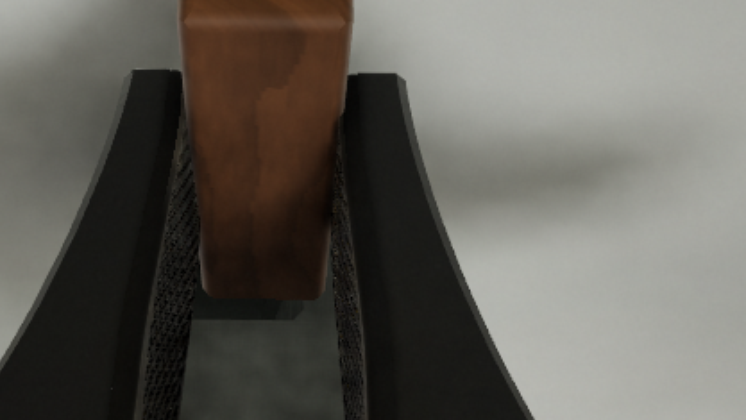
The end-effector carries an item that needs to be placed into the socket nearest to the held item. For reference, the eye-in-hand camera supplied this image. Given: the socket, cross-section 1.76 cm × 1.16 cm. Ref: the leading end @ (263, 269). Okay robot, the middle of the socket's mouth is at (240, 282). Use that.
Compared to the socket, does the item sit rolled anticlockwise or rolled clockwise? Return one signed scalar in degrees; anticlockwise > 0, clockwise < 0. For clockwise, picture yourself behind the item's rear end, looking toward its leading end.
-5
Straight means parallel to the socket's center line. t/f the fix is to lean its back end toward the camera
false
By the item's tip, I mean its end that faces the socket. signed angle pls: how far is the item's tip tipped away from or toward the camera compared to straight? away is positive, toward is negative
+3°
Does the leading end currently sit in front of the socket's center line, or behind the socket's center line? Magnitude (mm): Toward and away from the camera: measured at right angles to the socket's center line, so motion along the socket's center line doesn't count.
2.3 mm in front
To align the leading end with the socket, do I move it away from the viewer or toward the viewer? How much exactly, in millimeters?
2.3 mm away
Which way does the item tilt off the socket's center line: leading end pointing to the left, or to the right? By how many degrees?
8° right
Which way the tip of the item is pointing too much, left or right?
It points too much to the right.
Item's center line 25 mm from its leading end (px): (264, 177)
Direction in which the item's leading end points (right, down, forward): [0.07, 0.44, 0.89]
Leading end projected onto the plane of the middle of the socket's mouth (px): (252, 301)
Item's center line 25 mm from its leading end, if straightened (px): (297, 175)
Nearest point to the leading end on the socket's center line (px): (251, 248)
